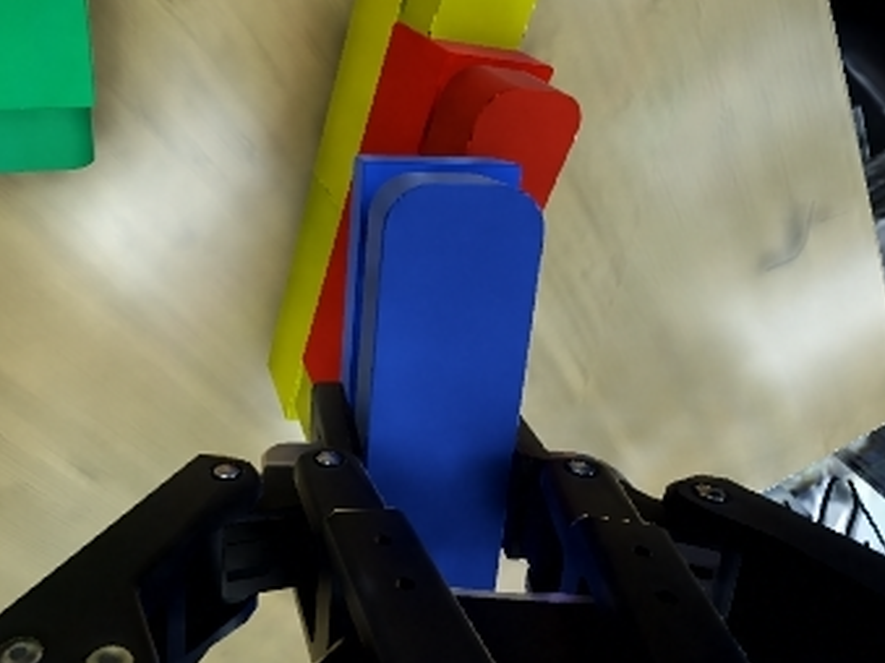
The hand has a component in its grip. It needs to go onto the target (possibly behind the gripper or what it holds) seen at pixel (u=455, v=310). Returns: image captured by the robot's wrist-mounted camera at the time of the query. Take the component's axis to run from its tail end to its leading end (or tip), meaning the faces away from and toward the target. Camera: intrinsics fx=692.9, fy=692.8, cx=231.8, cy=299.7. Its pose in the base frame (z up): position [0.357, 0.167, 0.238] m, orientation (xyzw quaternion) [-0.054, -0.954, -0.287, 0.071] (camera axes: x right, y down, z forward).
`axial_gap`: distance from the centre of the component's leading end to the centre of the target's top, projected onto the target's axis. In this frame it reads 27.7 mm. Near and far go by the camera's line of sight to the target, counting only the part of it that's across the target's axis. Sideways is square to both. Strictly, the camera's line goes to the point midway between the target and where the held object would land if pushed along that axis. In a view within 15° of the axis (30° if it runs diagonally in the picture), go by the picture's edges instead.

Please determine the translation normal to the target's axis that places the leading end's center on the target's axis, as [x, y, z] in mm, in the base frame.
[-25.8, -8.8, 0.0]

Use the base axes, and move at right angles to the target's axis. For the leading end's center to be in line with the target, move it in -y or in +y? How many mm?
9 mm -y

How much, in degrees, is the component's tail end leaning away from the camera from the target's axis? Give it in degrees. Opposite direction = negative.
-22

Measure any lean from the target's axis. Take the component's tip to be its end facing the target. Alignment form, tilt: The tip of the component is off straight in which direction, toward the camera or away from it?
The tip is off straight by 22° away from the camera.

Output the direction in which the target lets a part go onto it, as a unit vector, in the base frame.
[0.00, 0.00, -1.00]

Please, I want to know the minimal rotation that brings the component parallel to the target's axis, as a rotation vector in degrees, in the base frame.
[-19, -12, 0]

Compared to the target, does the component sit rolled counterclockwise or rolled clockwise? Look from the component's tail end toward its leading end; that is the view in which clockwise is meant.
counterclockwise

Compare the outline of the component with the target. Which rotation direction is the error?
Counterclockwise

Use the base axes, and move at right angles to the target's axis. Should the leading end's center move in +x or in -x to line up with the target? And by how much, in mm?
26 mm -x

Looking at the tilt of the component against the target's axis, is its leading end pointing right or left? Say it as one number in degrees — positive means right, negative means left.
+1

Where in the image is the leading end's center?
(401, 415)

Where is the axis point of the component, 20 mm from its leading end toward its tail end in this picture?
(416, 454)

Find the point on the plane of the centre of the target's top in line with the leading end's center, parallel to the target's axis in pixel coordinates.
(365, 349)

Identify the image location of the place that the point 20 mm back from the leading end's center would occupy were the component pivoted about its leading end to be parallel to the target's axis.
(433, 475)

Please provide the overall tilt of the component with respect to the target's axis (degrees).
22
